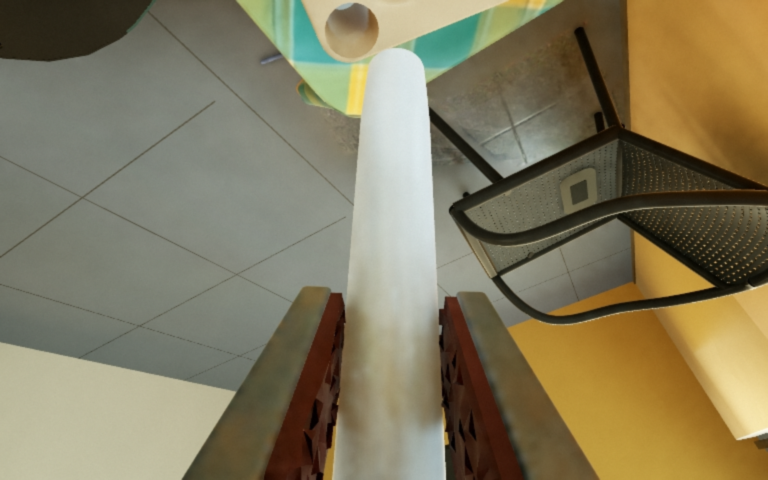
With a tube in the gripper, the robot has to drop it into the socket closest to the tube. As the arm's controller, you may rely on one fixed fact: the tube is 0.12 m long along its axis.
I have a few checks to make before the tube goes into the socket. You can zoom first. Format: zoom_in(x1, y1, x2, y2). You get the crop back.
zoom_in(280, 0, 570, 290)
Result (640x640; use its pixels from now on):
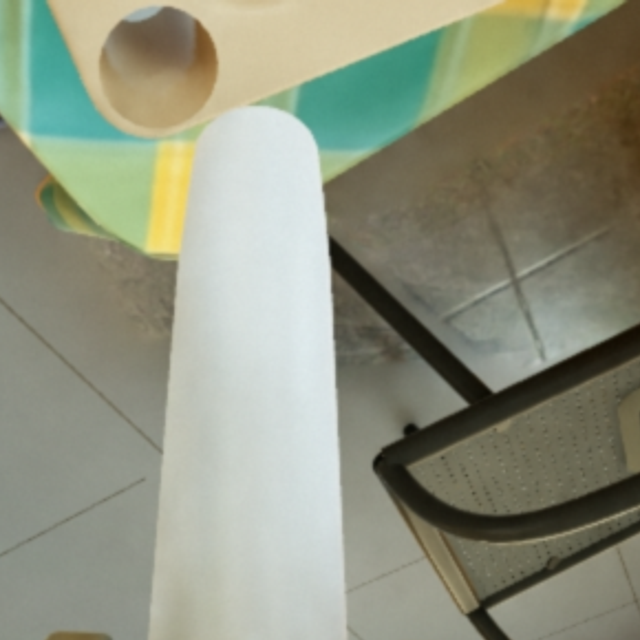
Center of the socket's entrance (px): x=158, y=70
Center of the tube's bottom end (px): x=255, y=159
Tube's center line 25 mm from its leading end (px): x=252, y=317
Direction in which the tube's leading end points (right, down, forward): [0.03, -0.88, 0.47]
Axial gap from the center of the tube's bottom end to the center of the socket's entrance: 24 mm
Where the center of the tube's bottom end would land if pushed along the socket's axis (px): x=221, y=65
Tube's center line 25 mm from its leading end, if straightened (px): x=302, y=288
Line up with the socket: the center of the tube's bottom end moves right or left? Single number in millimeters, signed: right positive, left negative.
-8
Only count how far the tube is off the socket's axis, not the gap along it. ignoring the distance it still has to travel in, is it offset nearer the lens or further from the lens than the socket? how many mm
further from the lens, 2 mm
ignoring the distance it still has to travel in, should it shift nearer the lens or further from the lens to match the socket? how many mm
nearer the lens, 2 mm
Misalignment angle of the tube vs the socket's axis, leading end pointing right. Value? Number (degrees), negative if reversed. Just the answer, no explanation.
14
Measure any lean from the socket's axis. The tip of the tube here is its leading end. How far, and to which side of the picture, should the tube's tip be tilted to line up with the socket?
14° to the left
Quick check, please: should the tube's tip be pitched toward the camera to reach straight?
No
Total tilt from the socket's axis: 14°
